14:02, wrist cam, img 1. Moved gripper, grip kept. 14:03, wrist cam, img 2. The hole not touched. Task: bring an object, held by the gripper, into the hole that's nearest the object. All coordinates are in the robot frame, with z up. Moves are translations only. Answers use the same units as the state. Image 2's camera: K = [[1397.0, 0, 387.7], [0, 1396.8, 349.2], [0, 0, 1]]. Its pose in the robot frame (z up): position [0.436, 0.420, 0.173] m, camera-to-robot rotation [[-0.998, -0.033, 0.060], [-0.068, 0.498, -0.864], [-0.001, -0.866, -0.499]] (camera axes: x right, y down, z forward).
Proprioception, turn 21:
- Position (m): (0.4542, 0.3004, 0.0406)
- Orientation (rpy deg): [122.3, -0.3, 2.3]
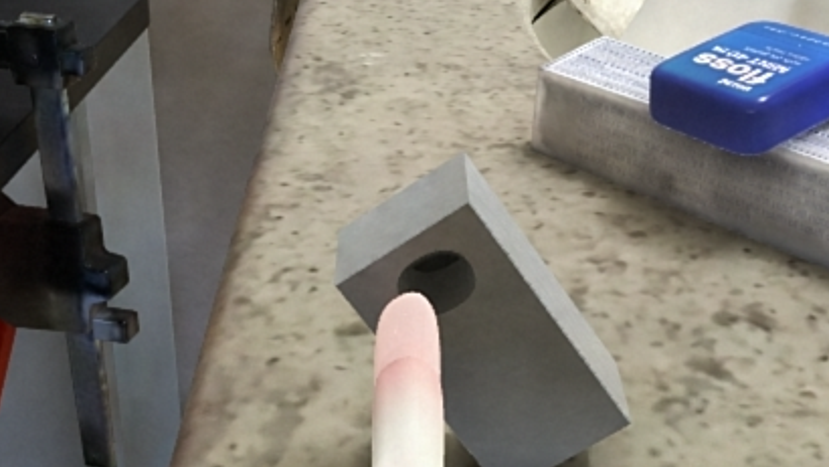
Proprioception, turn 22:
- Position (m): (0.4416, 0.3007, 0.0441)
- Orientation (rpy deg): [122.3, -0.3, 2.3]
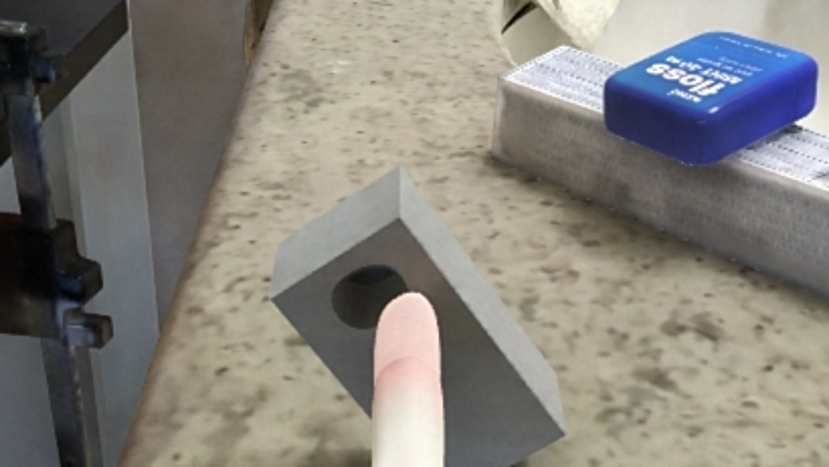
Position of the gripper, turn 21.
(0.4542, 0.3004, 0.0406)
